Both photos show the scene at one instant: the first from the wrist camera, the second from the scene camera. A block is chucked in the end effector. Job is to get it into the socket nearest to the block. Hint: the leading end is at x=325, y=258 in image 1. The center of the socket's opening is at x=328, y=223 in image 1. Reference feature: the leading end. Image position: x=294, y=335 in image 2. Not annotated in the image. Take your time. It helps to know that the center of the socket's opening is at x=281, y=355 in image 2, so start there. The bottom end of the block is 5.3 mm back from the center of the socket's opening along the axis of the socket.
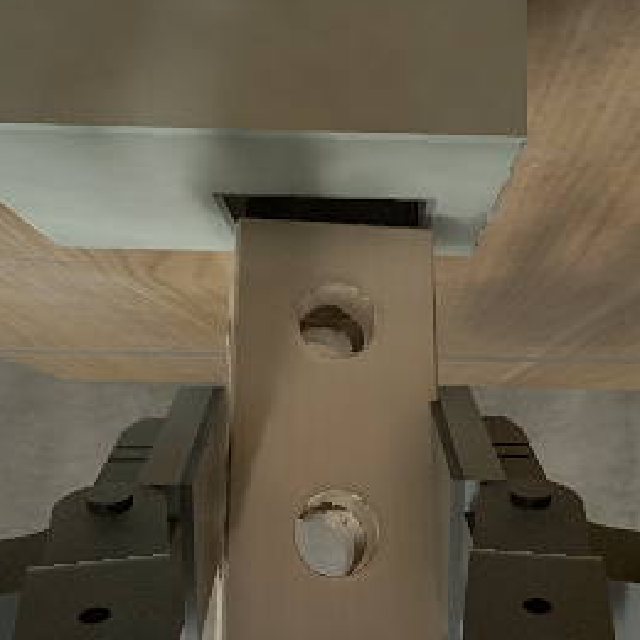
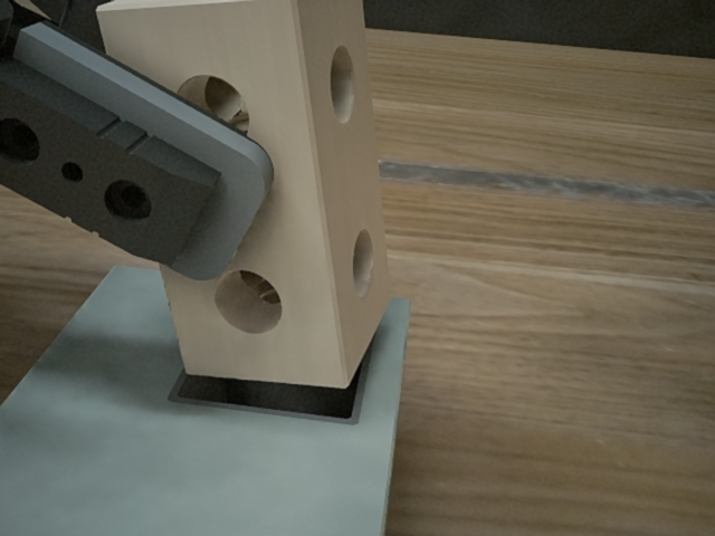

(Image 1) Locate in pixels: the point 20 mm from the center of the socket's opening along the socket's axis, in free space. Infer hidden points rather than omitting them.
x=324, y=345
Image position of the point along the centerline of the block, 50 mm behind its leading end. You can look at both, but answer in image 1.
x=323, y=574
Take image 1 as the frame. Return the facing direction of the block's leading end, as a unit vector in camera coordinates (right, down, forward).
[-0.02, -0.94, 0.35]
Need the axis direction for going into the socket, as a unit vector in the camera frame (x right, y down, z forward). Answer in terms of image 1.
[0.01, -0.98, 0.19]
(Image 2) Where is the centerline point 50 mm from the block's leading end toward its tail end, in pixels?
x=248, y=61
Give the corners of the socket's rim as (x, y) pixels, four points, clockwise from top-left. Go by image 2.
x=224, y=303, x=370, y=320, x=351, y=419, x=176, y=397
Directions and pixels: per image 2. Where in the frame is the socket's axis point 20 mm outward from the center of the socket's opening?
x=282, y=263
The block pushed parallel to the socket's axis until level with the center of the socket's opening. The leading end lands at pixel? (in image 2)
x=293, y=358
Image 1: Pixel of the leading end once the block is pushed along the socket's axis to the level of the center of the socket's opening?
x=326, y=226
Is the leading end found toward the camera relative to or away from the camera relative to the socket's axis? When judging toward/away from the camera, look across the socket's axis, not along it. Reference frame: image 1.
Away
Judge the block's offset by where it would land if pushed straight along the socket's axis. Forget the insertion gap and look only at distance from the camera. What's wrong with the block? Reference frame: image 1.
Too far from the camera.
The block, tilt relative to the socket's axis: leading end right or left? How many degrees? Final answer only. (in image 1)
Left, 1 degree
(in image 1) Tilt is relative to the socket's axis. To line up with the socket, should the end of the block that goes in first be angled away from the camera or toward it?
toward
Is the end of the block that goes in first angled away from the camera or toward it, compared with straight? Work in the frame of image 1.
away
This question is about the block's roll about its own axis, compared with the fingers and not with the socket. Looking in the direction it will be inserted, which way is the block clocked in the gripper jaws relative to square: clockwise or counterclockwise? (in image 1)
Clockwise
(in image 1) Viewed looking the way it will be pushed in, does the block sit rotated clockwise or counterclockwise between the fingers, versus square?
clockwise
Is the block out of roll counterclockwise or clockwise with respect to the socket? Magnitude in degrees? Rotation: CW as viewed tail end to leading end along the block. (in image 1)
Clockwise, 9 degrees
